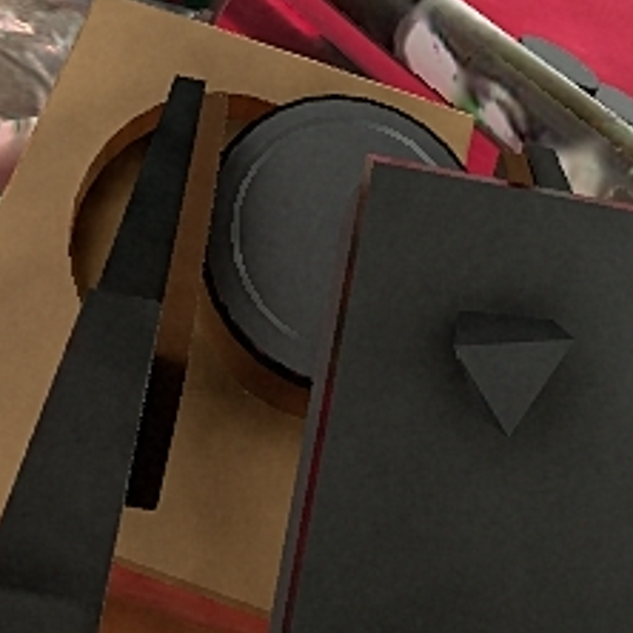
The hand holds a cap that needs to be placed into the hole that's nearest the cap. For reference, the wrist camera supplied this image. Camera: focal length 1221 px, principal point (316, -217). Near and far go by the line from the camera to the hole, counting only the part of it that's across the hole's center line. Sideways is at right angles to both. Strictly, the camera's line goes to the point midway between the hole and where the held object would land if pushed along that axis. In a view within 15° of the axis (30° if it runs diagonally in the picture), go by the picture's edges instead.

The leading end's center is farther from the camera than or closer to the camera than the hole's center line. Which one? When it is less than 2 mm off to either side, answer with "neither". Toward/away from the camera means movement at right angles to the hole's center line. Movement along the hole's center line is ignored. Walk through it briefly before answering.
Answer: Leading end at (327, 272), hole at (221, 232)
Gap along the axis ≈ 5.5 mm
Pushed straight in, it lands at (319, 286)
Its miss has a component of 5.1 px closer to the camera
Scale that way ≈ 7.84 px/mm
Offset = 5.1 / 7.84 = 0.7 mm
Answer: neither
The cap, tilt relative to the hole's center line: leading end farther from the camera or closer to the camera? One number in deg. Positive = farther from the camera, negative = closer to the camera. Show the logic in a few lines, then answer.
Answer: If it were straight, the cap would be seen about 20° from end-on
It's seen about 21° from end-on
Its tail end leans 21 - 20 = 1° farther from the camera, so its leading end points closer to the camera
Answer: -1
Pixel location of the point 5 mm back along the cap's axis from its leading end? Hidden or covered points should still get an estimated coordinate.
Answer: (334, 258)
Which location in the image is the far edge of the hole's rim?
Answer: (280, 106)
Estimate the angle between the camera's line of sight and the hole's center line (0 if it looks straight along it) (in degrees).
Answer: 20 degrees
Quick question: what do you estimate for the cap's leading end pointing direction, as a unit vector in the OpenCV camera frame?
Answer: [-0.16, 0.64, 0.75]
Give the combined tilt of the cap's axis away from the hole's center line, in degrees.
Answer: 1 degree
